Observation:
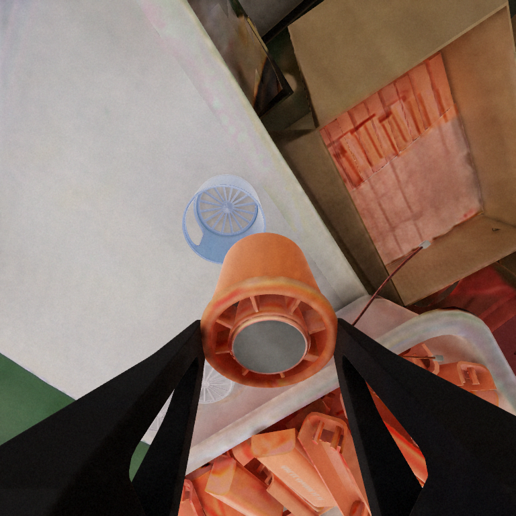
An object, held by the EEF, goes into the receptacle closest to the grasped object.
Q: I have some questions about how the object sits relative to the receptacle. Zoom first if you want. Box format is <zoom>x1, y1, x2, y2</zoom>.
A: <zoom>150, 150, 440, 440</zoom>
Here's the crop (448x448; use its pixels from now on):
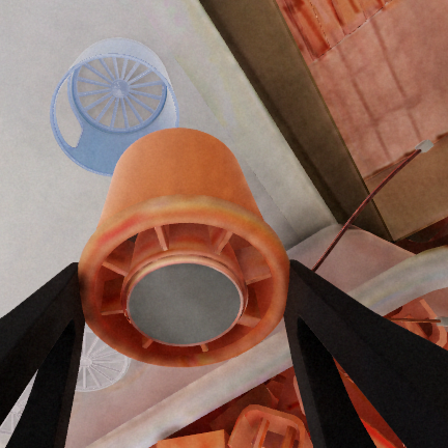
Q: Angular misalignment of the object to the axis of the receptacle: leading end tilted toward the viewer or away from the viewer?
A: toward
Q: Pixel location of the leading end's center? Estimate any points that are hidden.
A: [177, 187]
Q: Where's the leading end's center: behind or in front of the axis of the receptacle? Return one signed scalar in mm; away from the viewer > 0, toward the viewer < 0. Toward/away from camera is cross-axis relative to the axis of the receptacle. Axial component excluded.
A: 16.3
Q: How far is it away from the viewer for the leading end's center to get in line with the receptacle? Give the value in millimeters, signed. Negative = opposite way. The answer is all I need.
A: -16.3
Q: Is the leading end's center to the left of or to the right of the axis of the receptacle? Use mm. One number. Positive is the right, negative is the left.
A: 24.0
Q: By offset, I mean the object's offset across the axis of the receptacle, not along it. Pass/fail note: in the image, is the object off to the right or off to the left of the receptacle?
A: Off to the right
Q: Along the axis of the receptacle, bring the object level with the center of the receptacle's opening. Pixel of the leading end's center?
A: [170, 151]
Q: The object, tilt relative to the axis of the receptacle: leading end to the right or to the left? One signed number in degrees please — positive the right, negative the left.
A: 3
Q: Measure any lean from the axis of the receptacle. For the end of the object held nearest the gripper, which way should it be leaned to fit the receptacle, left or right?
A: right
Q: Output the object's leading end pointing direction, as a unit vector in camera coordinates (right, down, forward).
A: [-0.01, -0.47, 0.88]
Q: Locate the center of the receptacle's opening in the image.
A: [115, 119]
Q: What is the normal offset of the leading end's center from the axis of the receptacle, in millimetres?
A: 29.0 mm
